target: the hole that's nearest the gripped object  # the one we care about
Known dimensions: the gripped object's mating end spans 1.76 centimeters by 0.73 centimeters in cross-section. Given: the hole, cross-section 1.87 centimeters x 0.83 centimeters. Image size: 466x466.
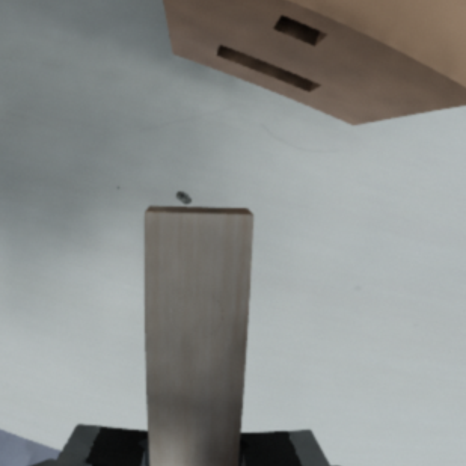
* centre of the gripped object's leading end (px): (199, 209)
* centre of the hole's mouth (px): (266, 69)
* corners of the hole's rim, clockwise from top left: (218, 44), (321, 85), (309, 92), (215, 55)
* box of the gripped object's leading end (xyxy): [144, 205, 254, 214]
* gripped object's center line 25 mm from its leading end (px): (195, 346)
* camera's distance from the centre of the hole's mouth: 7.9 cm
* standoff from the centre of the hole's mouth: 27 mm
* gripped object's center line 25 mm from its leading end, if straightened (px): (150, 340)
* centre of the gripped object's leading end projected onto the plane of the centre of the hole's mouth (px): (255, 59)
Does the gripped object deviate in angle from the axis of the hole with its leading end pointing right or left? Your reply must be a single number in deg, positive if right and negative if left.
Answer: -18
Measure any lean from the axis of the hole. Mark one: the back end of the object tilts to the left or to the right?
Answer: right
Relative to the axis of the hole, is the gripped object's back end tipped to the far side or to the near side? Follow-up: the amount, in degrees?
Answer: 3° to the far side
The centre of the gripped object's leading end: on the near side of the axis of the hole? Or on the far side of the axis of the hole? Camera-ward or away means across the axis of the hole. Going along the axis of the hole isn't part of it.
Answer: near side
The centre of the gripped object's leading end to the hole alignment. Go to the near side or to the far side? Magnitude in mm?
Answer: 3 mm to the far side
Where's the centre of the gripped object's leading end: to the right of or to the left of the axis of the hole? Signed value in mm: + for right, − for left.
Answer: -2
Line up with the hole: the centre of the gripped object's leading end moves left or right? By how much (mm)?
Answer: 2 mm right
